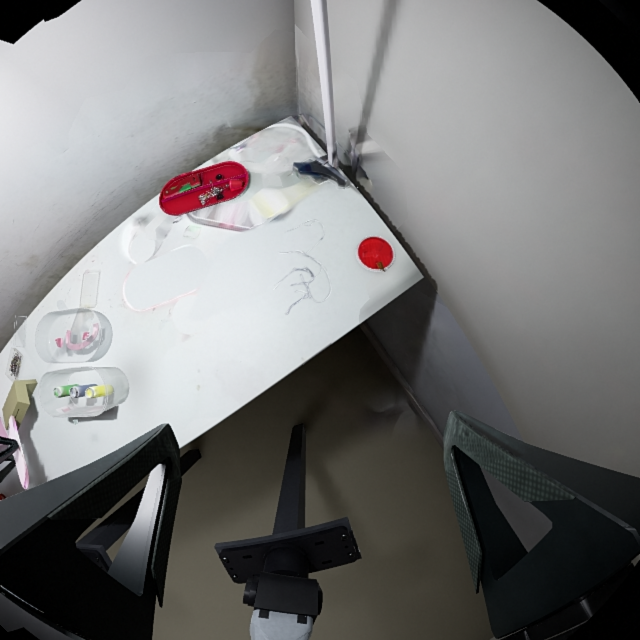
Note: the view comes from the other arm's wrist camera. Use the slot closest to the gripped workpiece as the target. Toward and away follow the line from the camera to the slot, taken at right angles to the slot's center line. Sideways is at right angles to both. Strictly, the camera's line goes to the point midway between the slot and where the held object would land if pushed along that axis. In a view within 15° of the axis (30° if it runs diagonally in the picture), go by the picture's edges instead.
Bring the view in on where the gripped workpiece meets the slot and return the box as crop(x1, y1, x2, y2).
crop(0, 380, 130, 510)
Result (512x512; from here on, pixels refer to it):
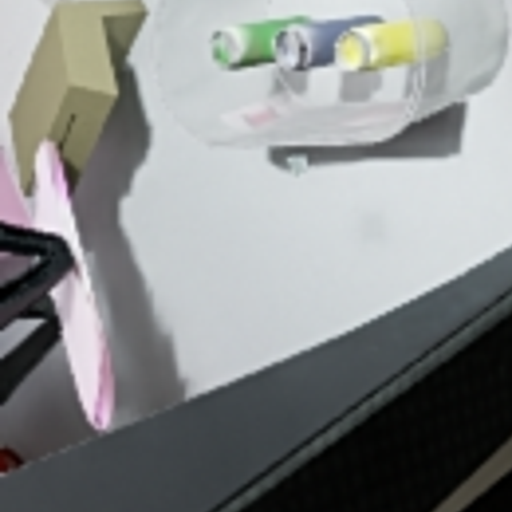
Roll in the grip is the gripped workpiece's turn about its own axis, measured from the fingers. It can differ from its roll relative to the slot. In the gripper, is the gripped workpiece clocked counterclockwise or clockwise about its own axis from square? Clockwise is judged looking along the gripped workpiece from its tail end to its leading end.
Clockwise
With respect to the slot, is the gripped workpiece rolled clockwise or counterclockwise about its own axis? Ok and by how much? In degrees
5° counterclockwise
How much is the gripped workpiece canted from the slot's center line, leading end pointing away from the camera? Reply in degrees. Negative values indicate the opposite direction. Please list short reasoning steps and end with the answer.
If it were straight, the gripped workpiece would be seen about 50° from end-on
It's seen about 51° from end-on
Its tail end leans 51 - 50 = 1° away from the camera, so its leading end points towards the camera
So: -1
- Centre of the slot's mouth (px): [59, 150]
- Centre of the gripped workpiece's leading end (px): [38, 152]
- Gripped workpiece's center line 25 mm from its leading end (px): [48, 199]
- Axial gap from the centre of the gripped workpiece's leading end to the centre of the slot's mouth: 2.8 mm
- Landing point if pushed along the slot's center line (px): [37, 147]
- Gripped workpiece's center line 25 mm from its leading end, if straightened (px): [48, 199]
